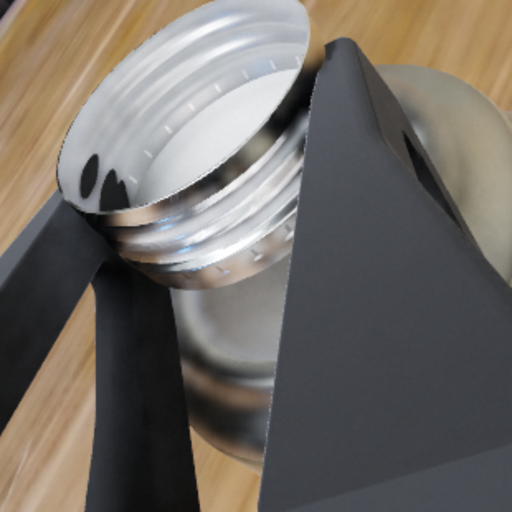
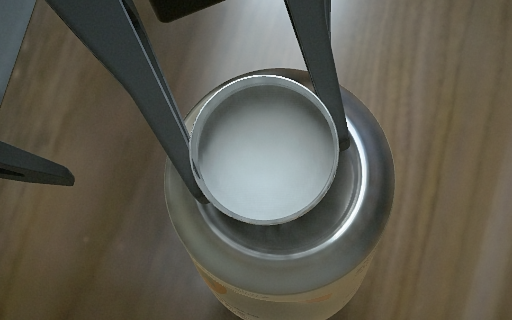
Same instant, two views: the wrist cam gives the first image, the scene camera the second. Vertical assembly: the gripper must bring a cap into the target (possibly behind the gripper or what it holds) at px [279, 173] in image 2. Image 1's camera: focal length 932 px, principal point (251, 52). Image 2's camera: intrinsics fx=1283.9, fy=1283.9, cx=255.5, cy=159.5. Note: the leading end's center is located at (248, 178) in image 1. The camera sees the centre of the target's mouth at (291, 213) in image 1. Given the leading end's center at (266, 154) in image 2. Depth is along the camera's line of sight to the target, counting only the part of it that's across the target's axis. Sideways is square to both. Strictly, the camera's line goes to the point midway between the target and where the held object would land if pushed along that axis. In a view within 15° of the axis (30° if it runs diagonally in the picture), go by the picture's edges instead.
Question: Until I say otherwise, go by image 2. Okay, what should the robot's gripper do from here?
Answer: Swing the cap's rear end 8° up in the image, pivoting on its leading end. Shift the cap 3.1 mm right and 2.6 mm down in the image. Then guide it straight in.
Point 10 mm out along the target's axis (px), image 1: (251, 178)
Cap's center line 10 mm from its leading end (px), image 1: (208, 129)
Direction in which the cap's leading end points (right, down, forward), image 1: [0.53, 0.70, 0.48]
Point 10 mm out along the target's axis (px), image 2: (278, 166)
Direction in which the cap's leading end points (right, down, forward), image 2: [0.06, 0.07, 1.00]
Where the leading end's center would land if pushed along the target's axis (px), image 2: (268, 164)
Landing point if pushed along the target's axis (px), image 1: (304, 227)
